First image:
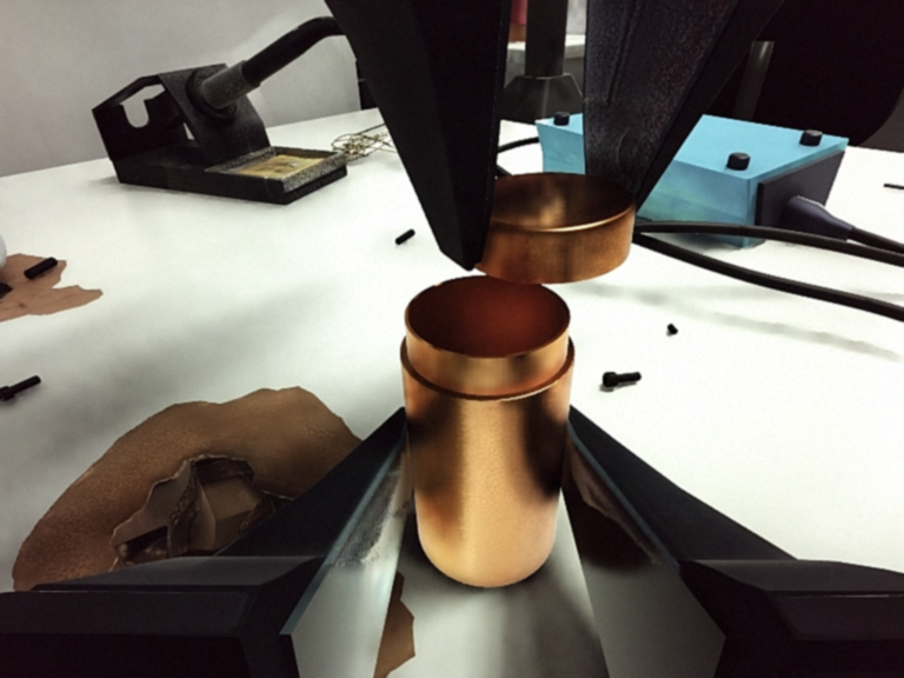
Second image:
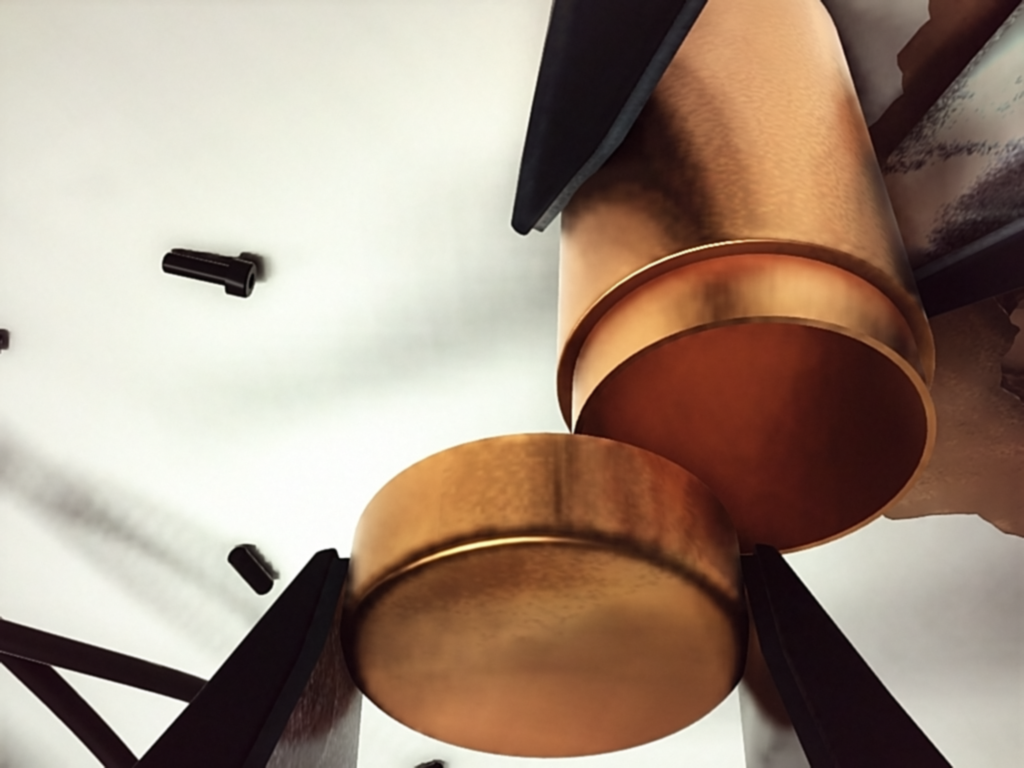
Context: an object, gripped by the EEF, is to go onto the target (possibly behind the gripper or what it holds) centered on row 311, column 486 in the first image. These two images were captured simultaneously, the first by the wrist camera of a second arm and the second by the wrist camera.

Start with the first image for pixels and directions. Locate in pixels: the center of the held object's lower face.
[543, 246]
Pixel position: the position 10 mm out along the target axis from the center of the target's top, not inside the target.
[486, 261]
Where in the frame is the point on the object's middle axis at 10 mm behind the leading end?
[545, 197]
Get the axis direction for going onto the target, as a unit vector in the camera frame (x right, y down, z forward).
[0.03, 0.84, 0.54]
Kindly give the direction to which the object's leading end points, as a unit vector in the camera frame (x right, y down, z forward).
[0.06, 0.83, 0.55]
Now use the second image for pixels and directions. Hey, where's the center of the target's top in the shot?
[750, 450]
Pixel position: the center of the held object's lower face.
[544, 560]
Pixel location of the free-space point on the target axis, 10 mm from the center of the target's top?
[762, 544]
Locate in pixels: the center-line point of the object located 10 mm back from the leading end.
[544, 661]
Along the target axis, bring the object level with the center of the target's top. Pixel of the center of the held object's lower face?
[546, 506]
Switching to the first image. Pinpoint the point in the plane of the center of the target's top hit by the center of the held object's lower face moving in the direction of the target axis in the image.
[541, 273]
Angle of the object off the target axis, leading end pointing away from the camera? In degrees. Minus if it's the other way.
1
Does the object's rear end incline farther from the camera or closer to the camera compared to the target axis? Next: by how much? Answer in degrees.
1° closer
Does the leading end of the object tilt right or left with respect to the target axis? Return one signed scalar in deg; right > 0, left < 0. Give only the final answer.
1
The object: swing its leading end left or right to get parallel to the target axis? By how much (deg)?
1° left
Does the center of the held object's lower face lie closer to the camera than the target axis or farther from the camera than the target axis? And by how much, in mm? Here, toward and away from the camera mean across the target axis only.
16.1 mm farther
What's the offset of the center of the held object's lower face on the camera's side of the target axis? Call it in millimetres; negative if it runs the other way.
-16.1
